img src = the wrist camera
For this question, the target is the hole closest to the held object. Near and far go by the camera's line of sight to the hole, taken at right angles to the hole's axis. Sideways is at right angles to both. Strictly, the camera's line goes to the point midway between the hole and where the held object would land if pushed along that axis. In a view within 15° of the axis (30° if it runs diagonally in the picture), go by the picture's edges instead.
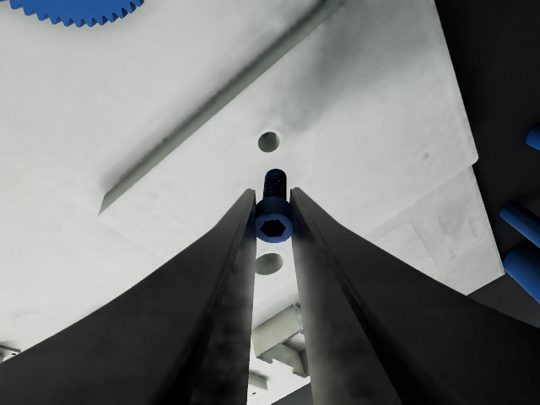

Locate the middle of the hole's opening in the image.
(269, 142)
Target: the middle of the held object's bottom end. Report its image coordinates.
(275, 177)
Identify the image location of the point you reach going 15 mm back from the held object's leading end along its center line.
(274, 201)
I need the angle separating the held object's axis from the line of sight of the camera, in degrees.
33
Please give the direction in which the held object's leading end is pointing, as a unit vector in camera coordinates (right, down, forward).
[0.04, -0.61, 0.79]
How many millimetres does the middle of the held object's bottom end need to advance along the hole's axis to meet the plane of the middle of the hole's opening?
16.6 mm
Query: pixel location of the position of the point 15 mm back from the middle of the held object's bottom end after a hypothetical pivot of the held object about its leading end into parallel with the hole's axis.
(286, 201)
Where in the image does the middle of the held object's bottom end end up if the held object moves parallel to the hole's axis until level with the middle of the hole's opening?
(266, 155)
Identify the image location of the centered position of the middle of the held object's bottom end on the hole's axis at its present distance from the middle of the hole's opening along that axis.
(279, 162)
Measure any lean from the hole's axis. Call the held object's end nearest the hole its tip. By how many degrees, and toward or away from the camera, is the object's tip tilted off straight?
6 degrees, away from the camera.
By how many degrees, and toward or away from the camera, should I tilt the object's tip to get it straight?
6 degrees, toward the camera.
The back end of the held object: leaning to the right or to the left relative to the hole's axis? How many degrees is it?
14 deg left
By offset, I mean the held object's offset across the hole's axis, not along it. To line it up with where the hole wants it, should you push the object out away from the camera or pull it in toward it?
Pull in
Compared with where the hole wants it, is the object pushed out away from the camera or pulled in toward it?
Pushed out
